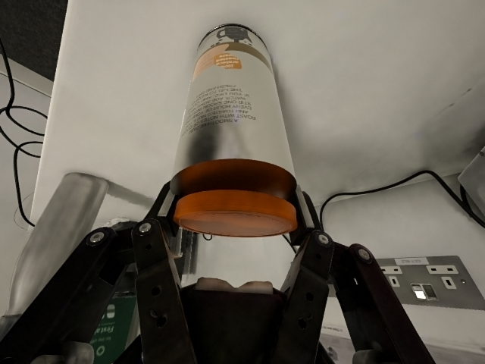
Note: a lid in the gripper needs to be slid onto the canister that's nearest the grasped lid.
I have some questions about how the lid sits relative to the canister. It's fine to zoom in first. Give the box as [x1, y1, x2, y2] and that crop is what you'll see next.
[100, 60, 330, 290]
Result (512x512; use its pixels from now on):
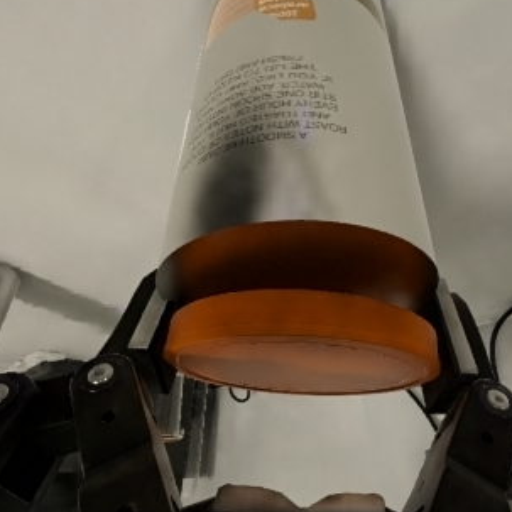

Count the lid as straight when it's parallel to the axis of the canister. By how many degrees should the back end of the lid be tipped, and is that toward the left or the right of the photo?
4°, toward the right.

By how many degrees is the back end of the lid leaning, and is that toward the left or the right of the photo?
4°, toward the left.

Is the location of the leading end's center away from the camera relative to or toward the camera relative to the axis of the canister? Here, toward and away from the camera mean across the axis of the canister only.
Away

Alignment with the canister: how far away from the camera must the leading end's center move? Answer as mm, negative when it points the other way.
-16.2

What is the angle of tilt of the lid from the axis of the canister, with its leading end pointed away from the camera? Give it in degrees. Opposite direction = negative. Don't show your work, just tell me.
0
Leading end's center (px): (304, 342)
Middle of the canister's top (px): (300, 299)
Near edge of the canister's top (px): (298, 219)
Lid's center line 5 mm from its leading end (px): (303, 358)
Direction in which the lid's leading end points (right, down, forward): [0.04, -0.89, 0.46]
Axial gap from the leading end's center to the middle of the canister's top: 7.0 mm
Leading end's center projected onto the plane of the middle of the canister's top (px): (303, 320)
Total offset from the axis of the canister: 16.2 mm
